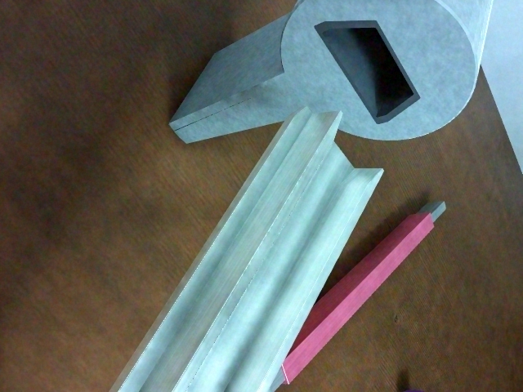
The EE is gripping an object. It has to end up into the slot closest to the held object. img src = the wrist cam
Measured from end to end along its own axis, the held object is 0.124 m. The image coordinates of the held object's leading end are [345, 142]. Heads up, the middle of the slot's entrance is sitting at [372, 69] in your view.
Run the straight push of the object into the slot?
Not yet. Tilt the object's tail end 8 degrees right and 10 degrees towards the camera, pivoting on its leading end. Then slide it straight in.
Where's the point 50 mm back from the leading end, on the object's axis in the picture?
[245, 314]
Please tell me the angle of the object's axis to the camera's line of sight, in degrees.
58 degrees
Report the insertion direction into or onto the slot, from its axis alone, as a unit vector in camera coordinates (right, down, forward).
[0.35, -0.75, 0.56]
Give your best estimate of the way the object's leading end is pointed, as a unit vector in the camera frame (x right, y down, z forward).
[0.49, -0.78, 0.39]
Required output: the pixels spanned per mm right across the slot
3.6
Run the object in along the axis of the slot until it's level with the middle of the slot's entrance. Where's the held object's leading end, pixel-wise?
[372, 70]
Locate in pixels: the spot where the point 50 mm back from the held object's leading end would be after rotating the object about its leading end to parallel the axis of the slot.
[279, 316]
